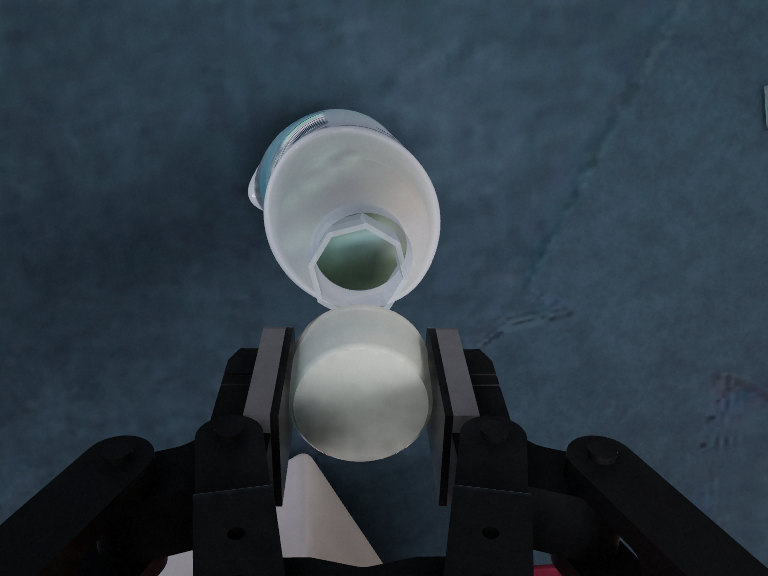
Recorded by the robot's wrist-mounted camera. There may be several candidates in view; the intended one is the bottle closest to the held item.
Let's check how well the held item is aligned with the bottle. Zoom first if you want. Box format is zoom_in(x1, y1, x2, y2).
zoom_in(230, 130, 520, 420)
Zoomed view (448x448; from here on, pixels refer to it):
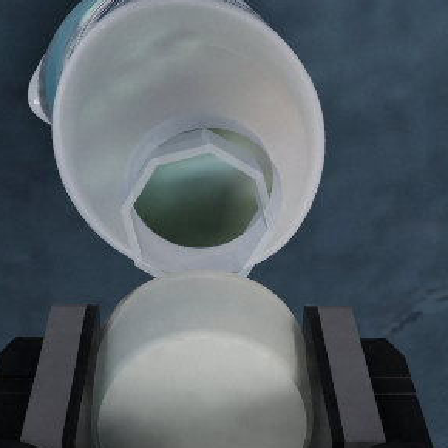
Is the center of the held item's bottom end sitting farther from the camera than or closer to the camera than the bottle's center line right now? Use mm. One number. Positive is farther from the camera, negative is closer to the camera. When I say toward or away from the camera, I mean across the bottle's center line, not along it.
+14.0
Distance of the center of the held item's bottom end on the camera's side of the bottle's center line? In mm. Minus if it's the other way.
-14.0
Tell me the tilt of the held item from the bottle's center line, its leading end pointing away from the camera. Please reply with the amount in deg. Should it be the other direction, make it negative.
-9
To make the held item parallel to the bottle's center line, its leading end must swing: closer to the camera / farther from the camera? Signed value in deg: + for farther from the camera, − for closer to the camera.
+9
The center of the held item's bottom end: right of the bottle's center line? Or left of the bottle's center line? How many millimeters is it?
4.4 mm left
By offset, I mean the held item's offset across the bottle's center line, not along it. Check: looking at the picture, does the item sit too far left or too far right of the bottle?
Too far left
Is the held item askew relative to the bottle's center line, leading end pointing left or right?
Right
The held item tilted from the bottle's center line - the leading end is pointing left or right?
Right
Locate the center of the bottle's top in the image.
(198,220)
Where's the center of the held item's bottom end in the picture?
(201,362)
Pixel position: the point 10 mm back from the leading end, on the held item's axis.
(201,400)
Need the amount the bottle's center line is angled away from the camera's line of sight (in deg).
16
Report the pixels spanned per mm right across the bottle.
6.0
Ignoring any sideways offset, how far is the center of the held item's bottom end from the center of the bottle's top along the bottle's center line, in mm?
26.6 mm
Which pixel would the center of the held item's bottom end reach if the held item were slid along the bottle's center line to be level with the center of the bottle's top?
(190,303)
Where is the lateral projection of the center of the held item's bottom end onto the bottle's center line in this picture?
(211,269)
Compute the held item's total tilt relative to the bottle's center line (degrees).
10
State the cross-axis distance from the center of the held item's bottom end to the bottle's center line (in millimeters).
14.7
